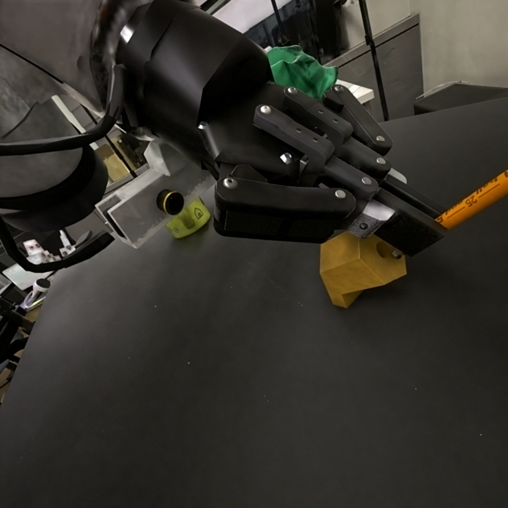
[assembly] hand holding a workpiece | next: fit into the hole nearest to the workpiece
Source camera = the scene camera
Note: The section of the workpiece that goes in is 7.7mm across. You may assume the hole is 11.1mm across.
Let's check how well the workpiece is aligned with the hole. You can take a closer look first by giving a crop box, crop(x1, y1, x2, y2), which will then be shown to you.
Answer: crop(330, 220, 430, 320)
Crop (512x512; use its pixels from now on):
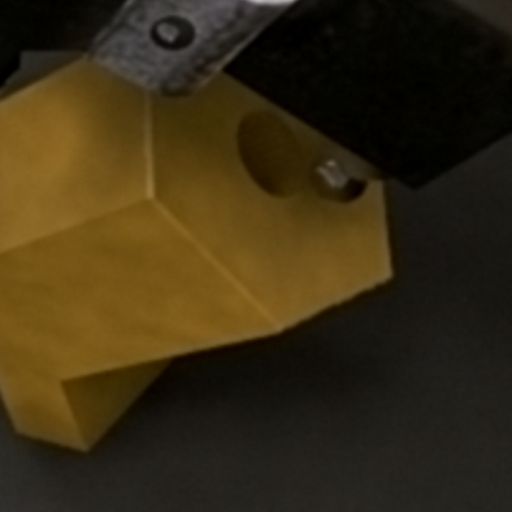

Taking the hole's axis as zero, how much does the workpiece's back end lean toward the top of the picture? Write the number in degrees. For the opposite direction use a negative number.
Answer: 12

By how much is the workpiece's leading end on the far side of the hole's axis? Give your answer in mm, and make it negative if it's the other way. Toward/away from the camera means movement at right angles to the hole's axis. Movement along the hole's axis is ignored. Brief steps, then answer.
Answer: Leading end at (325, 184), hole at (271, 153)
Gap along the axis ≈ 2.5 mm
Pushed straight in, it lands at (306, 190)
Its miss has a component of 16.3 px further from the camera
Scale that way ≈ 5.41 px/mm
Offset = 16.3 / 5.41 = 3.0 mm
Final answer: 3.0

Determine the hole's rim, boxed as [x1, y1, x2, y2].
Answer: [236, 110, 305, 198]

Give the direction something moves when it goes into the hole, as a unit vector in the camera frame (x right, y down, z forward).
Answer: [-0.39, 0.30, 0.87]

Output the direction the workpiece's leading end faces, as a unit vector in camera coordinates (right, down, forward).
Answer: [-0.21, 0.46, 0.86]

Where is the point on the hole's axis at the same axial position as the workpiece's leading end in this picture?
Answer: (290, 146)
